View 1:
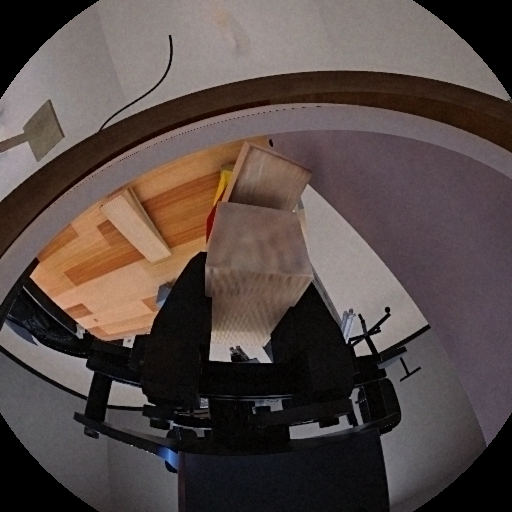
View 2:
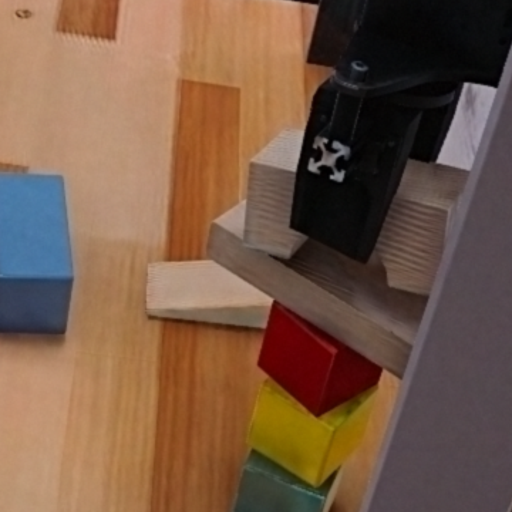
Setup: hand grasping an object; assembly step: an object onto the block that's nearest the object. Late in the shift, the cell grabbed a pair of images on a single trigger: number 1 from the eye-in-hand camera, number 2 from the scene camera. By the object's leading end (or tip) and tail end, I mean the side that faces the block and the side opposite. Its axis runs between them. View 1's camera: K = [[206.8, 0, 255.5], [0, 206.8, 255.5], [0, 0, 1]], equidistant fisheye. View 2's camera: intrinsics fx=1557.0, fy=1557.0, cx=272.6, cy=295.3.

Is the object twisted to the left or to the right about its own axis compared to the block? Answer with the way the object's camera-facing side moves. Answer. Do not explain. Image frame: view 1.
left

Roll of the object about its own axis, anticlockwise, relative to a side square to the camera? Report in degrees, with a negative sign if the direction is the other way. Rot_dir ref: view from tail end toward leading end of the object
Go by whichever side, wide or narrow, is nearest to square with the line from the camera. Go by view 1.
-8

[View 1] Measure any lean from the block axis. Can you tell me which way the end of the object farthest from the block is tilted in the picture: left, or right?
Left

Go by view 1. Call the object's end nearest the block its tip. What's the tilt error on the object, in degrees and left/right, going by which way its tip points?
10° right

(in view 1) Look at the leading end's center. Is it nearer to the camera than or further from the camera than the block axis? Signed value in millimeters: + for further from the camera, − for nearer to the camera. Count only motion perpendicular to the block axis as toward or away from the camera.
1.8

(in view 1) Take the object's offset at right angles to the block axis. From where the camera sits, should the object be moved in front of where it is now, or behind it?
in front

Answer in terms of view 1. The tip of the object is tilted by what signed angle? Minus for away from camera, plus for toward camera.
+7°
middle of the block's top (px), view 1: [242, 249]
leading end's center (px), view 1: [245, 261]
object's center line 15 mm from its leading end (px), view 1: [245, 289]
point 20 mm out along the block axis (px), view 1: [248, 279]
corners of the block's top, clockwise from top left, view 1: [249, 144], [314, 172], [239, 309], [193, 303]
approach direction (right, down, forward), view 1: [-0.18, -0.63, 0.75]
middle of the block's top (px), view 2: [354, 271]
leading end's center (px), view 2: [353, 253]
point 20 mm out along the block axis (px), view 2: [368, 220]
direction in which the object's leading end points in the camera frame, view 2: [-0.08, 0.87, 0.49]
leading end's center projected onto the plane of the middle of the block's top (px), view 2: [348, 271]
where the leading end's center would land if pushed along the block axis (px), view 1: [243, 251]
